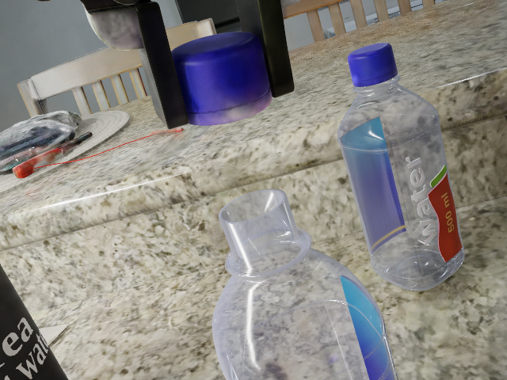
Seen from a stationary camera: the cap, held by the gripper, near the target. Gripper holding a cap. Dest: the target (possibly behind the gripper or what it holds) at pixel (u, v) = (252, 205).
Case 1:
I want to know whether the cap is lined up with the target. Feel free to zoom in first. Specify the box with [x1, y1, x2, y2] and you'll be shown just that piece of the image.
[140, 40, 390, 290]
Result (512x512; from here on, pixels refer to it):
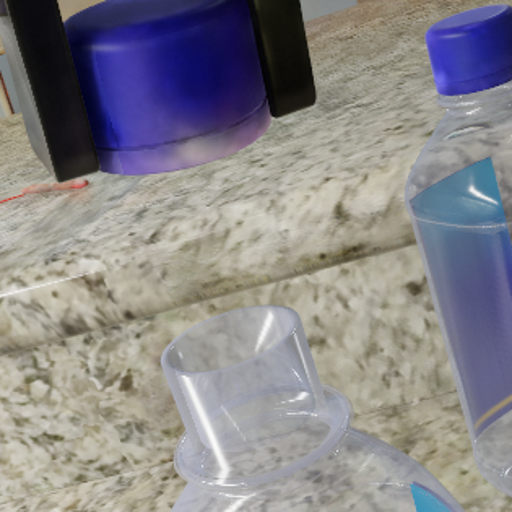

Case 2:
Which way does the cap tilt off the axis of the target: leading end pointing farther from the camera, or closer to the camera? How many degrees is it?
farther, 7°

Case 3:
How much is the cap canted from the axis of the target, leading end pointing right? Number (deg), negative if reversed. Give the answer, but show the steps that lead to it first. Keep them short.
Leading end at (177, 137)
20 mm back along its center line: (149, 14)
If it were straight, that would be at (135, 16)
The difference has a component of 14.3 px right
At about 6.52 px/mm, that's 14.3 / 6.52 = 2.2 mm
Its top leans asin(2.2 / 20) = 6° that way, so its leading end points left
Answer: -6
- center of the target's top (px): (229, 338)
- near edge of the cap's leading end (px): (188, 169)
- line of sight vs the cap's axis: 72°
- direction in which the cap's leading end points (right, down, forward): [0.19, 0.86, 0.47]
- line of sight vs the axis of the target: 67°
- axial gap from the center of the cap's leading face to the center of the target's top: 35.5 mm
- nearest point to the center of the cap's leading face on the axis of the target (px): (161, 145)
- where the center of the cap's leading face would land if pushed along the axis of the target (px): (244, 329)
